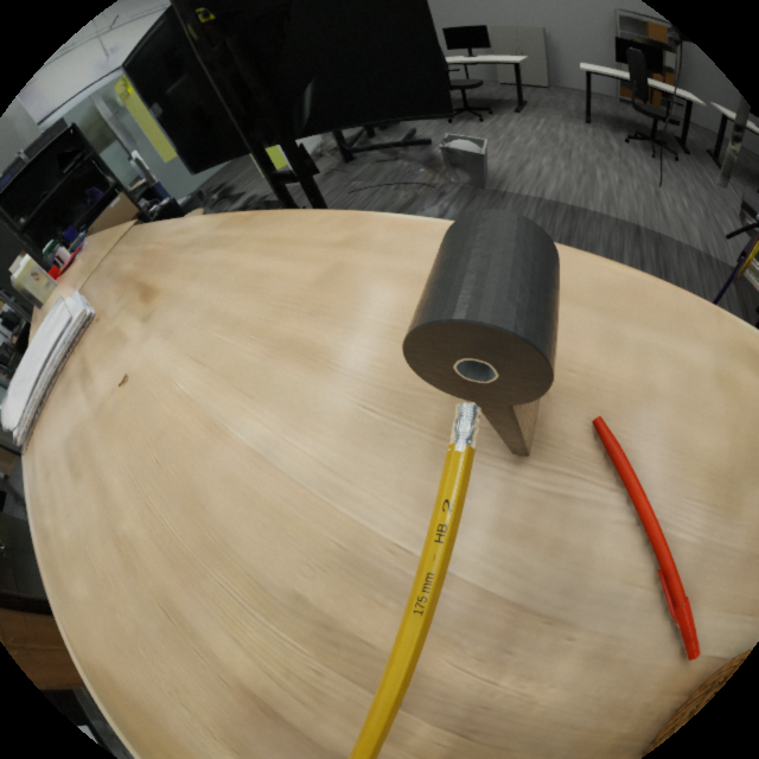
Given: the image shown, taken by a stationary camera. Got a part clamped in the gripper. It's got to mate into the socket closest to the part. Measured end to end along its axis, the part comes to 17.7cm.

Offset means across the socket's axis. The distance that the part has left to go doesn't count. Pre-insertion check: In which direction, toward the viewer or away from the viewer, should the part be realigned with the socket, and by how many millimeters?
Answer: Toward the viewer, 5.8 mm
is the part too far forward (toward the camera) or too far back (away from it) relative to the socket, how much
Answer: too far back, 5.8 mm
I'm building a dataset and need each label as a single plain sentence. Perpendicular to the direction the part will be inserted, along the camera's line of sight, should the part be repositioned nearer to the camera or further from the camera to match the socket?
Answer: It should be repositioned nearer to the camera.
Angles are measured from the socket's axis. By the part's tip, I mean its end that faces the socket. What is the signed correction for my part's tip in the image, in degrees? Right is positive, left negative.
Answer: 5°
